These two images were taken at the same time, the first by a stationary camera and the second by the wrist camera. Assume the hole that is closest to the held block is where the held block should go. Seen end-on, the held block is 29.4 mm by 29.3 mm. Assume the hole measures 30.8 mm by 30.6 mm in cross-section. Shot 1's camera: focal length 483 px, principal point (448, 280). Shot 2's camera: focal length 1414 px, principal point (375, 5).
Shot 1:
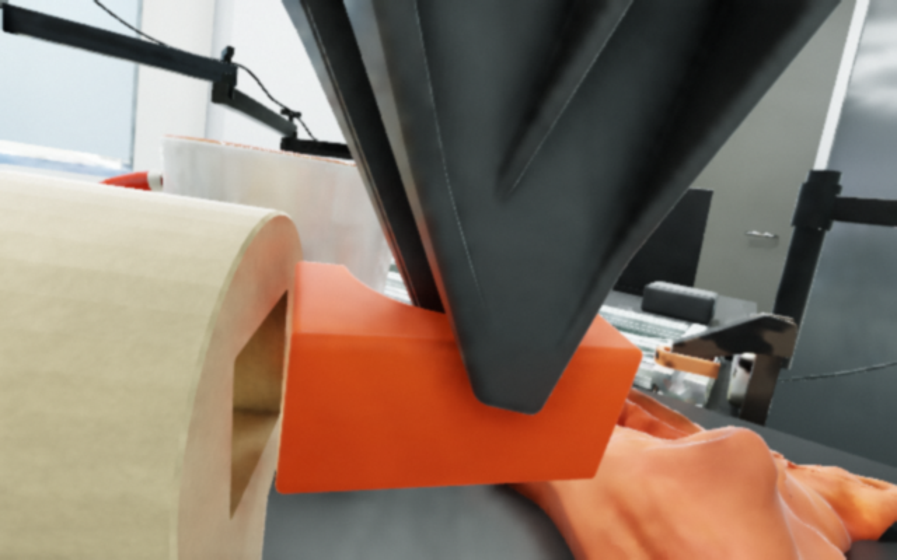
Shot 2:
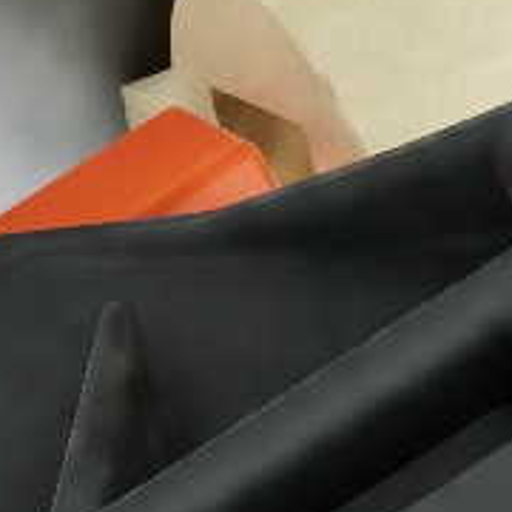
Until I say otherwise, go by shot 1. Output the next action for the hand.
Swing the held block's tail end 5.3° toward the bottom of the picture and 11.6° to the near side, pivoting on its leading end. Twist it 2.2° clockwise, as seen from its tail end. Move the held block 4.9 mm toward the bottom of the picture and 7.4 mm to the far side. Then push it straight in.

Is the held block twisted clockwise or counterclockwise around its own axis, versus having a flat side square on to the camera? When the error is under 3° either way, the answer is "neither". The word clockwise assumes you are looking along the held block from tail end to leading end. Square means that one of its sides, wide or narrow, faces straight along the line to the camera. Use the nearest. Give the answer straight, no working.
Counterclockwise
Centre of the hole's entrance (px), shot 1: (262, 393)
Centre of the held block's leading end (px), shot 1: (285, 367)
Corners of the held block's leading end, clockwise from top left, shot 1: (295, 258), (291, 334), (273, 498), (282, 388)
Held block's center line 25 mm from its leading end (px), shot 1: (423, 371)
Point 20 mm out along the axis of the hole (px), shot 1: (370, 405)
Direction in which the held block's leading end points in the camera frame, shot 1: [-0.94, -0.09, -0.32]
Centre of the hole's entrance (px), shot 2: (282, 213)
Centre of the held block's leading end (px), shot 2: (268, 217)
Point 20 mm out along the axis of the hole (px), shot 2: (139, 275)
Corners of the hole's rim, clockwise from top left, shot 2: (207, 84), (303, 125), (365, 357), (264, 286)
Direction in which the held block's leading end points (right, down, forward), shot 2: [0.79, -0.51, 0.33]
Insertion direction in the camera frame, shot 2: [0.85, -0.32, 0.41]
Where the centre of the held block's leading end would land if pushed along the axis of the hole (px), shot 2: (301, 203)
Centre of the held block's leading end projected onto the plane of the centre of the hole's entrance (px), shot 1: (257, 363)
